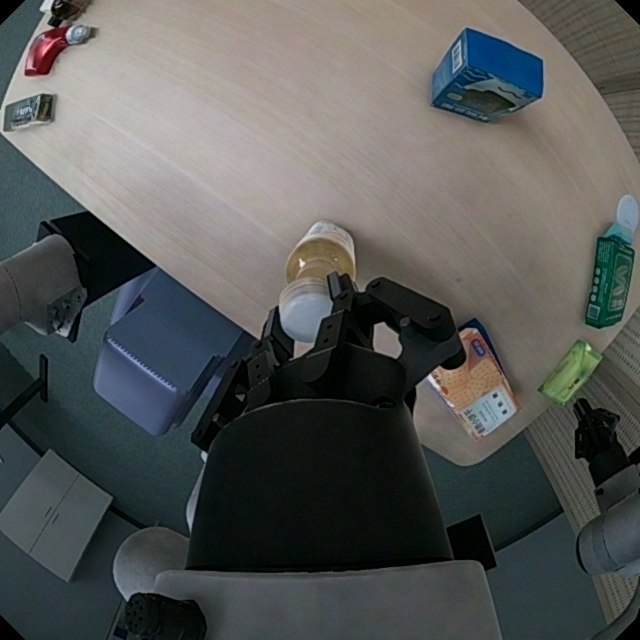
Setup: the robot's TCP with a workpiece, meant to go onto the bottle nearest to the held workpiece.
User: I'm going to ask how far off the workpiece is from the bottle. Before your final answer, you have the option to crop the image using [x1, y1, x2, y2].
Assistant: [250, 250, 360, 360]
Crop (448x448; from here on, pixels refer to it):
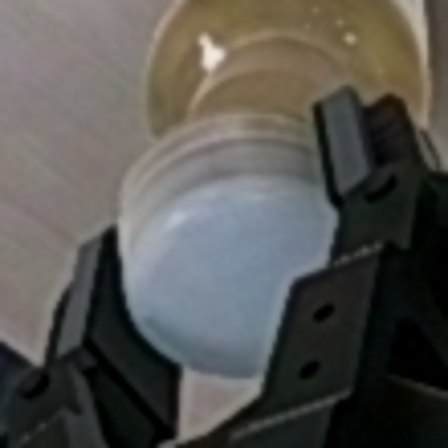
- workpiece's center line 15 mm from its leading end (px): (250,268)
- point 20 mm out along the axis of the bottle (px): (260,198)
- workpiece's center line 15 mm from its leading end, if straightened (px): (231,247)
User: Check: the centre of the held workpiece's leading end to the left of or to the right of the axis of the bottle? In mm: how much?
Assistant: 2.6 mm left
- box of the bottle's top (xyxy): [176, 69, 363, 246]
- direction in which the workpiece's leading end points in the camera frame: [-0.13, -0.64, 0.76]
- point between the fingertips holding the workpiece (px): (245,222)
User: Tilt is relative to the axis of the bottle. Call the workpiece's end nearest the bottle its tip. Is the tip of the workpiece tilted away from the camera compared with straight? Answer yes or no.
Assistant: no
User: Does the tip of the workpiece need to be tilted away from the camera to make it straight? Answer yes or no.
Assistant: yes
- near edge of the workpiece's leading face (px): (274,107)
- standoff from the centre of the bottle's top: 27.8 mm
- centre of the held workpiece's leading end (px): (240,211)
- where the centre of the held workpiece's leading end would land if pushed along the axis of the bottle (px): (256,157)
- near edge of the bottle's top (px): (293,72)
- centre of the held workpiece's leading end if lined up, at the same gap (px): (256,215)
